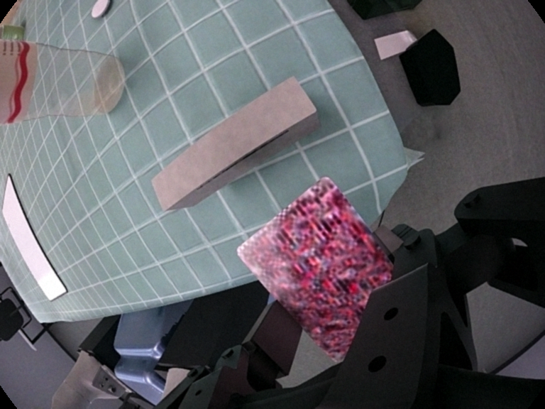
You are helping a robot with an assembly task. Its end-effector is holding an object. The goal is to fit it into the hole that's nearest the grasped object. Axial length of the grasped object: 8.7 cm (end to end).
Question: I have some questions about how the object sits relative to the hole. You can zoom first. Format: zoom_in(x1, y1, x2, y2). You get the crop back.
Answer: zoom_in(170, 40, 490, 360)
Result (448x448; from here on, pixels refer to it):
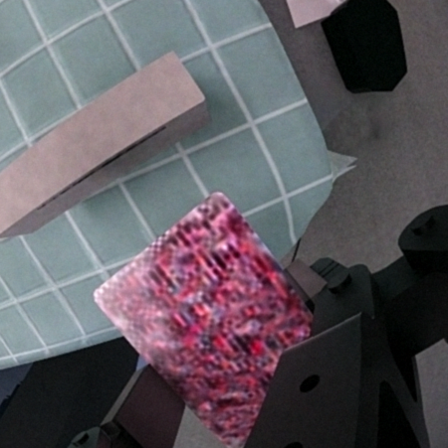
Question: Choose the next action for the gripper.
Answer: Tilt the object's tail end 12° left, pivoting on its leading end. Move the object 0.4 cm left and 0.7 cm farther from the camera. Then slide it straight in.
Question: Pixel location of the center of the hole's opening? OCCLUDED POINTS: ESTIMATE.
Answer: (96, 170)
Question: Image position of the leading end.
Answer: (150, 245)
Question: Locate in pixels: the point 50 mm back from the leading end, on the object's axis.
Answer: (242, 357)
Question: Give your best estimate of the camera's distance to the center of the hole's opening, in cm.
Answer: 11.4 cm
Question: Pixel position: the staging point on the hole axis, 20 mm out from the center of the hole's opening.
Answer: (121, 219)
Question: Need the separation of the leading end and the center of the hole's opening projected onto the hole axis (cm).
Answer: 3.2 cm
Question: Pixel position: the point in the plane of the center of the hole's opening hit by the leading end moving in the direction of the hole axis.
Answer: (104, 159)
